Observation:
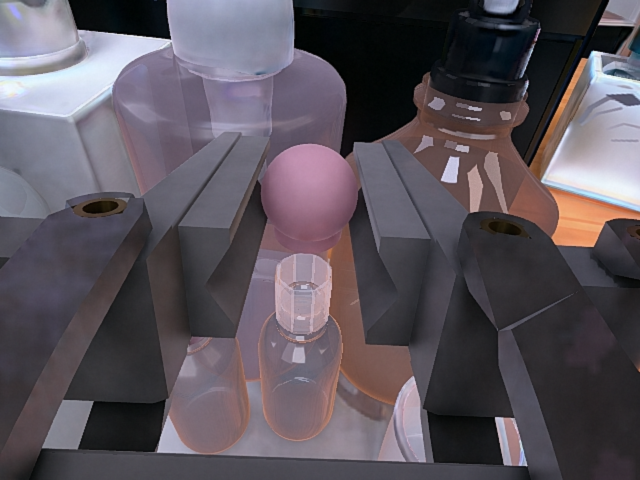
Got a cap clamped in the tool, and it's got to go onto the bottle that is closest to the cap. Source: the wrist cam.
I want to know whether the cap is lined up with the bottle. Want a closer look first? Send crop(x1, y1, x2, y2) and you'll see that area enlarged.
crop(200, 120, 410, 330)
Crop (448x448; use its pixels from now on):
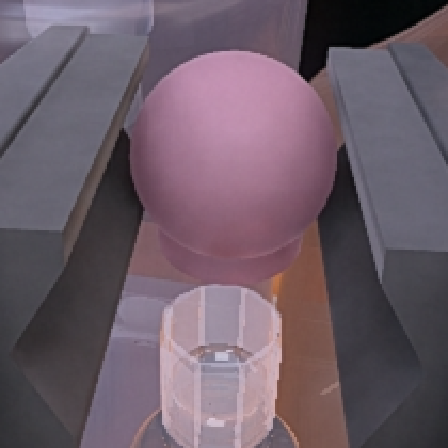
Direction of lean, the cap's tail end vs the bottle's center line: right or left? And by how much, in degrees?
right, 0.1°
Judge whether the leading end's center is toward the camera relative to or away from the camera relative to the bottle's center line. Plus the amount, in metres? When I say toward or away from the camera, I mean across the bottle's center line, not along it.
0.000 m
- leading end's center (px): (229,236)
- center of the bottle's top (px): (222,323)
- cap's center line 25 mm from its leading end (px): (238,70)
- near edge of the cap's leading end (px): (227,286)
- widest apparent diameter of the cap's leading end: 145 px
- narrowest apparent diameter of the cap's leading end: 95 px
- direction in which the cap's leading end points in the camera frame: [-0.06, 0.74, 0.67]
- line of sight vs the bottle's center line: 43.1°
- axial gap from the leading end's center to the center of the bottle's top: 0.017 m
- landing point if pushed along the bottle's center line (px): (225,323)
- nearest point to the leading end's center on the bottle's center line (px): (226,236)
